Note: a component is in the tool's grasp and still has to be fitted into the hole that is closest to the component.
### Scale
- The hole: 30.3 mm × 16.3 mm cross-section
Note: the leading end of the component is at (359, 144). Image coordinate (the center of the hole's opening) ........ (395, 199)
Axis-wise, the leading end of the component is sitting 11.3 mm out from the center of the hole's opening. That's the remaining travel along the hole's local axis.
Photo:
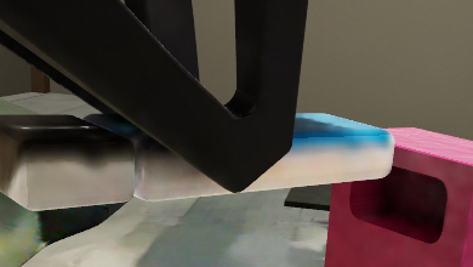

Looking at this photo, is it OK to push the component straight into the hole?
No. Tilt the component's rear end 3.5° toward the viewer, pivoting on its leading end. Shift the component 14.1 mm toward the bottom of the picture. Then slide it straight in.

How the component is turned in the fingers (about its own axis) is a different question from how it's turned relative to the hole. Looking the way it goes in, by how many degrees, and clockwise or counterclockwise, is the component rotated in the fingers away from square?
It's rotated 7.6° counterclockwise away from square.

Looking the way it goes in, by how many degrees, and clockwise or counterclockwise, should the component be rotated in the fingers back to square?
It should be rotated 7.6° clockwise back to square.

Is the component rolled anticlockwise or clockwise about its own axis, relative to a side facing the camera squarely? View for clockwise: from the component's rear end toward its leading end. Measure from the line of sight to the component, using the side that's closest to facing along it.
clockwise

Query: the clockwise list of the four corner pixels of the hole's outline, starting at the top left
(354, 155), (449, 181), (439, 247), (347, 215)

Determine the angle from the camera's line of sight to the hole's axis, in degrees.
39.3

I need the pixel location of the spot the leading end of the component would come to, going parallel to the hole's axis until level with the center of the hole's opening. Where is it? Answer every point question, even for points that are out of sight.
(390, 142)

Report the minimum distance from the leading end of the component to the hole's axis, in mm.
14.1
